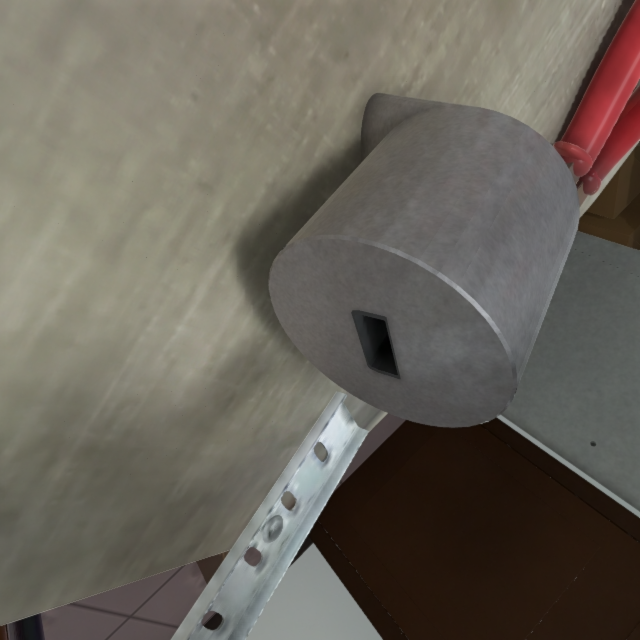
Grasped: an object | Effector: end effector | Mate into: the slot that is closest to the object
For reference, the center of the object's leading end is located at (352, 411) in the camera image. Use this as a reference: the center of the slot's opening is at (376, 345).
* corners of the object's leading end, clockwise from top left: (334, 390), (346, 394), (368, 431), (357, 427)
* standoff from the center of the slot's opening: 15.9 mm
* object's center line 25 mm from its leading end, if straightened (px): (297, 503)
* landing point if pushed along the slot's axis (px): (381, 363)
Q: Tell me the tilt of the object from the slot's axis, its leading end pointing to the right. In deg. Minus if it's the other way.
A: 0.9
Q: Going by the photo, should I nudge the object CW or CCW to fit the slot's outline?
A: Nudge it 8.0° CW.
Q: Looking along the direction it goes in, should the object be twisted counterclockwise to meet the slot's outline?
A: No.
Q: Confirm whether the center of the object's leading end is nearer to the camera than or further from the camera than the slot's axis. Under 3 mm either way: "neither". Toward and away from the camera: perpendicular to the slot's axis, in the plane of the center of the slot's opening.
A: further
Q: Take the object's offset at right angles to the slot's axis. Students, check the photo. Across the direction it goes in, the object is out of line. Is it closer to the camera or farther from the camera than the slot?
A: Farther
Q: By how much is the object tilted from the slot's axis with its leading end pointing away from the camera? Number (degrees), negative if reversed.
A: -2.4
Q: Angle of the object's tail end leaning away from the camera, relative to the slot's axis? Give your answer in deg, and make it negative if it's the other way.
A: 2.4
